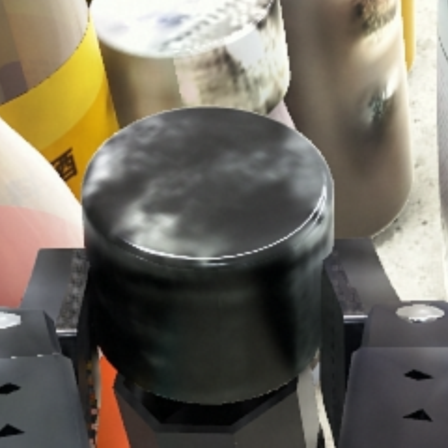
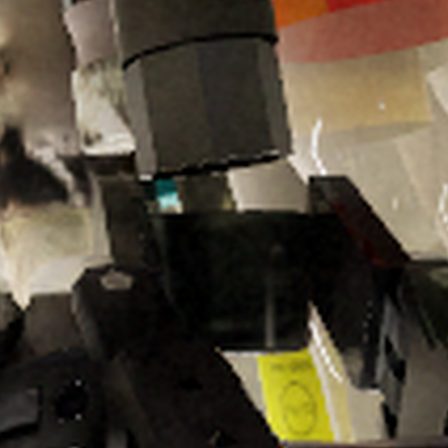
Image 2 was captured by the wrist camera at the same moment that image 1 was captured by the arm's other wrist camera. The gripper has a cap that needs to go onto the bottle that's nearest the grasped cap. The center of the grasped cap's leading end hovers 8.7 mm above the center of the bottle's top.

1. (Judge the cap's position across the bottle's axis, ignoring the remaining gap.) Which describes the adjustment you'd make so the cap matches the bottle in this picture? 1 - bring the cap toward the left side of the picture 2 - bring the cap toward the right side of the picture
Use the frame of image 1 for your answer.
1
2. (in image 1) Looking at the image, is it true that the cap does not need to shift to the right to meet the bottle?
Yes
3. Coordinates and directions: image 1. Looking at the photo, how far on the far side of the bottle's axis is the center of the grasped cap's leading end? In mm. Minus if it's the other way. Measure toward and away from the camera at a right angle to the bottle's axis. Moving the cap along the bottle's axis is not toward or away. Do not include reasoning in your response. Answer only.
+0.4
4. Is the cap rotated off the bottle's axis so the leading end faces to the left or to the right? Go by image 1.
Left
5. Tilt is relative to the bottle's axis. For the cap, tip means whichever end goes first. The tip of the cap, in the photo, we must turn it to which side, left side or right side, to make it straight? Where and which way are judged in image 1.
right
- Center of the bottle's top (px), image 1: x=210, y=359
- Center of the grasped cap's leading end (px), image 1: x=211, y=312
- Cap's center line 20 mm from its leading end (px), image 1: x=207, y=204
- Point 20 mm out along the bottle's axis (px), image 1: x=188, y=259
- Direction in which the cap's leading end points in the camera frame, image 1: [-0.01, 0.80, 0.60]
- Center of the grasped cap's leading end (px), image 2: x=215, y=215
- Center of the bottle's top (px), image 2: x=216, y=167
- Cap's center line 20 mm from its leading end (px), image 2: x=219, y=325
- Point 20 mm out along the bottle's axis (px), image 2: x=234, y=275
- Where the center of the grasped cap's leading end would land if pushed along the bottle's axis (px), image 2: x=207, y=168
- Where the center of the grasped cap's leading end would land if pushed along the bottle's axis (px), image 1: x=220, y=354
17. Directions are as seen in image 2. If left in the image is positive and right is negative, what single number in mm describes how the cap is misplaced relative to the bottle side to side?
+1.5 mm
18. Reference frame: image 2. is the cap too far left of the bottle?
yes
